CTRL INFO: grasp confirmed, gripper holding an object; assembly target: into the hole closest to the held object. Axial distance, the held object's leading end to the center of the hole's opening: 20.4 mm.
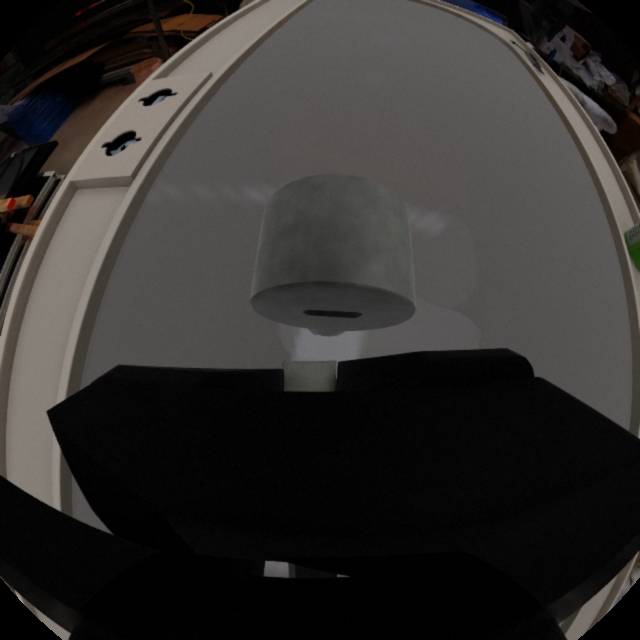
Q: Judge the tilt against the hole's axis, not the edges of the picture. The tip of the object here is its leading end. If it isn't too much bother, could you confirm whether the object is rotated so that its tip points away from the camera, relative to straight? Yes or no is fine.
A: Yes
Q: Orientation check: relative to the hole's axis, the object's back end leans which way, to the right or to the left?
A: right
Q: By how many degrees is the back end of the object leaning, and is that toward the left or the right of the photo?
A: 4°, toward the right.
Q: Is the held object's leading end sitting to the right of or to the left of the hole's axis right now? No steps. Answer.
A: left
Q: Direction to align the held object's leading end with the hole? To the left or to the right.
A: right
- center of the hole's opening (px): (332, 313)
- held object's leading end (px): (309, 360)
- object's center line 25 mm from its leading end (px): (309, 420)
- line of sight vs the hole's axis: 75 degrees
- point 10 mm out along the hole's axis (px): (331, 336)
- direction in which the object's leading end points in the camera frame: [-0.02, -0.89, 0.45]
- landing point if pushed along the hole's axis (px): (312, 312)
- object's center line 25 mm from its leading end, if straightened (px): (305, 420)
